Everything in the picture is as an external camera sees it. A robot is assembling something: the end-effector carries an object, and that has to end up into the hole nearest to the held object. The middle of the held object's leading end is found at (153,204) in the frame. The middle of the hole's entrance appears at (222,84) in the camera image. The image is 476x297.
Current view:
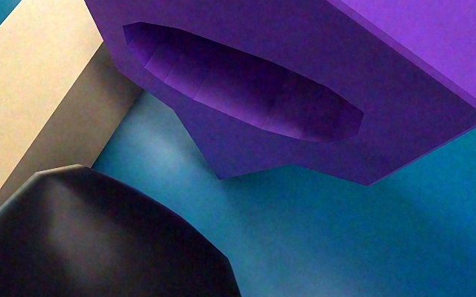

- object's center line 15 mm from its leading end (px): (112,275)
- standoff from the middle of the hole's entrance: 31.3 mm
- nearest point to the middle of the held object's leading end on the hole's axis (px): (154,205)
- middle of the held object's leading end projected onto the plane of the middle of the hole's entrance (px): (221,83)

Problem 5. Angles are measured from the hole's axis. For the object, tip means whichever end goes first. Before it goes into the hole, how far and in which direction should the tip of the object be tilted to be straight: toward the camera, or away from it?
6° toward the camera
